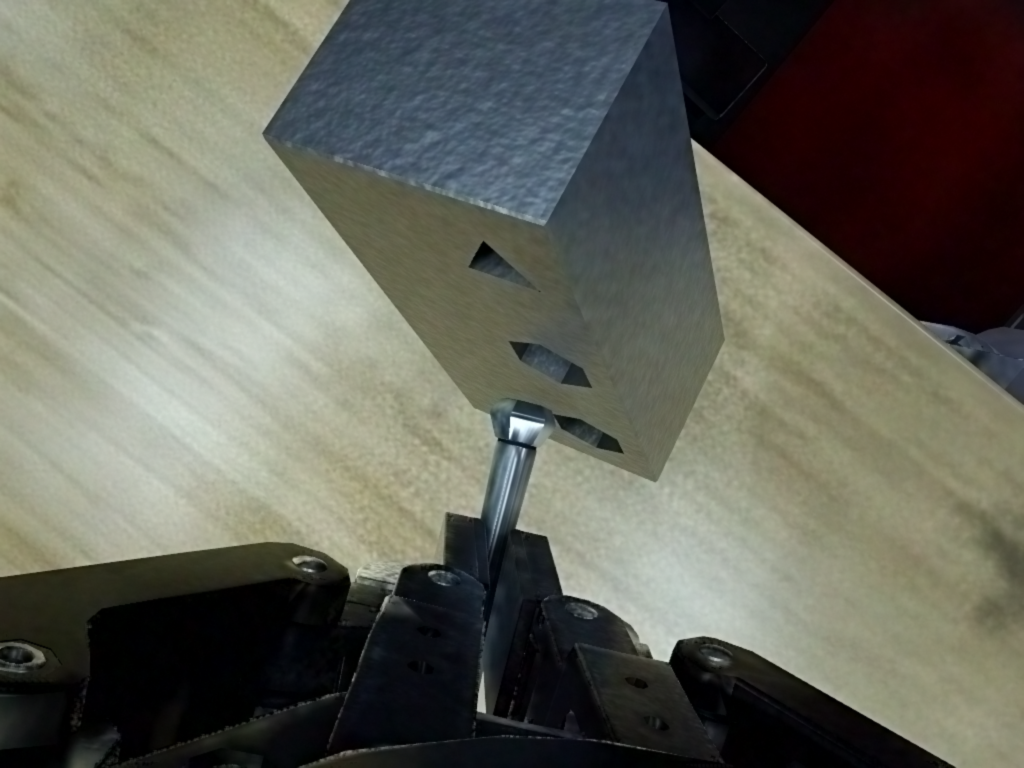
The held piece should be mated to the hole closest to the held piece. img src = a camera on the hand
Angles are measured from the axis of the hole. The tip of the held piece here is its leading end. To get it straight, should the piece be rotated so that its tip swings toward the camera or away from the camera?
Away from the camera
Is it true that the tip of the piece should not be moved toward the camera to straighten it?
Yes
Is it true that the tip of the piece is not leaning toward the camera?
No
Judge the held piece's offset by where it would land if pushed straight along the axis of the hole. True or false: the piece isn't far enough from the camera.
False
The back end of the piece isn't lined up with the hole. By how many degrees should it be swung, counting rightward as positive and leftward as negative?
-14°
